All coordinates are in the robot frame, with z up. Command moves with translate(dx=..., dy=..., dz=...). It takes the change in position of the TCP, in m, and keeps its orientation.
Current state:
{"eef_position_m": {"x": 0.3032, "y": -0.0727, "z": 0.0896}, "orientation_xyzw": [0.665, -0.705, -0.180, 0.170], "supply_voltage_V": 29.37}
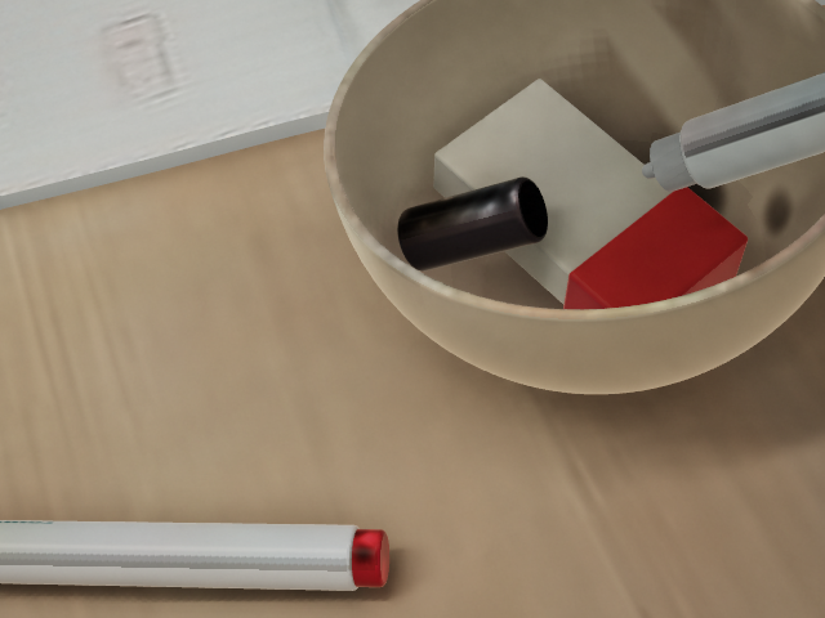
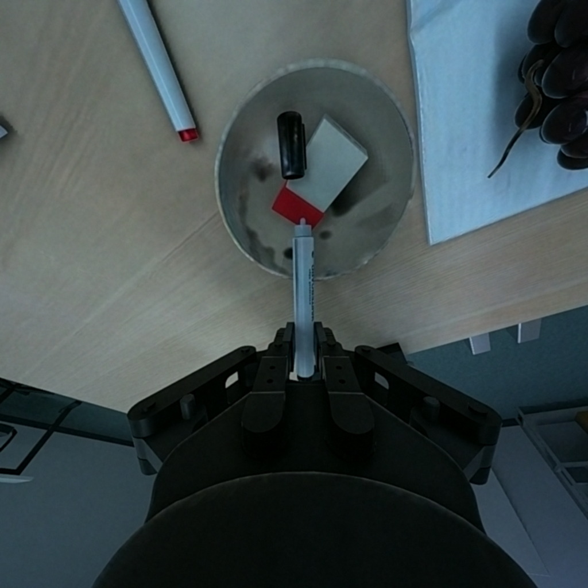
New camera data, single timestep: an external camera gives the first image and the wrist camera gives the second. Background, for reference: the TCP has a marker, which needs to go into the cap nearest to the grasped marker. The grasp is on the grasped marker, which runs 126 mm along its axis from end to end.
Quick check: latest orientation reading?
[0.665, -0.705, -0.180, 0.170]

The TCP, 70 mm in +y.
translate(dx=0.0000, dy=0.0700, dz=0.0000)
